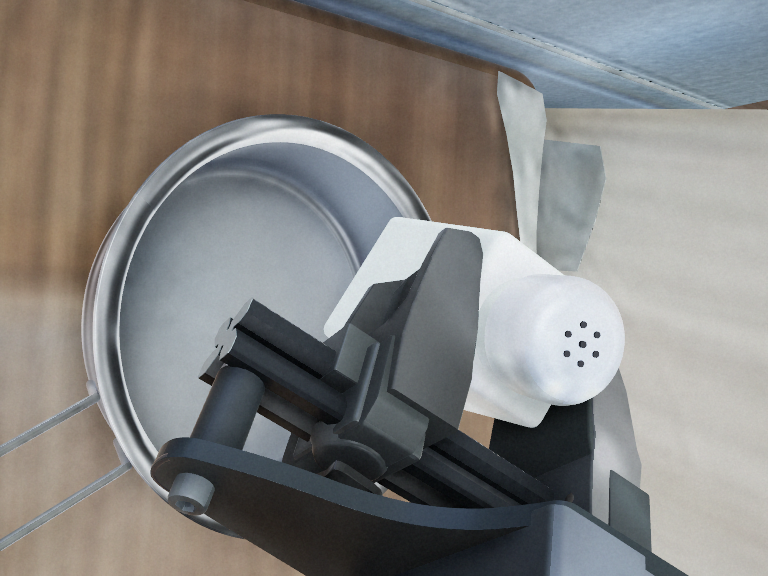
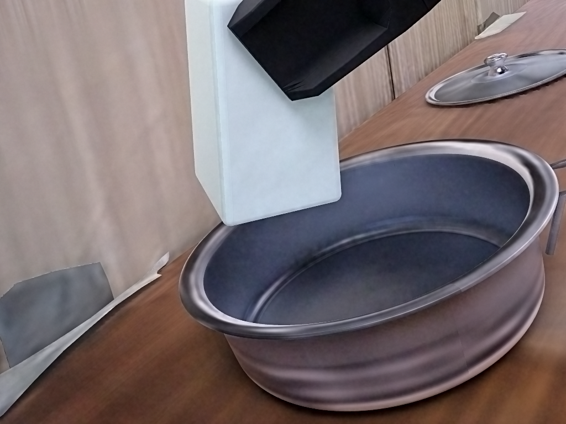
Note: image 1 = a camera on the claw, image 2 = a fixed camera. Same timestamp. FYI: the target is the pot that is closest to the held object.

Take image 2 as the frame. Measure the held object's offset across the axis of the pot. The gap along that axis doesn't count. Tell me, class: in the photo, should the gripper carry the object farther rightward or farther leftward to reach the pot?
It should carry it farther rightward.
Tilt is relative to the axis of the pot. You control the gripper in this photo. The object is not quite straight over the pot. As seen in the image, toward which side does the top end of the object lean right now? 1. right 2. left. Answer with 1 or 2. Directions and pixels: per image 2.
1
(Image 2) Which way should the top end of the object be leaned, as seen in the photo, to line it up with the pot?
Left
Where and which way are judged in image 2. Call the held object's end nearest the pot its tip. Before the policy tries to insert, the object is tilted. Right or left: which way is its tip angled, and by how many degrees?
Left, 16.6 degrees
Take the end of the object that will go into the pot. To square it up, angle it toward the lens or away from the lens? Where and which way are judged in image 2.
Toward the lens
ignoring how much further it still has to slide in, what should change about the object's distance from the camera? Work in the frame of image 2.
make it closer
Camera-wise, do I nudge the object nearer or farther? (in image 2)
nearer
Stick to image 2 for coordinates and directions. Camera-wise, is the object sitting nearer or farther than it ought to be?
farther
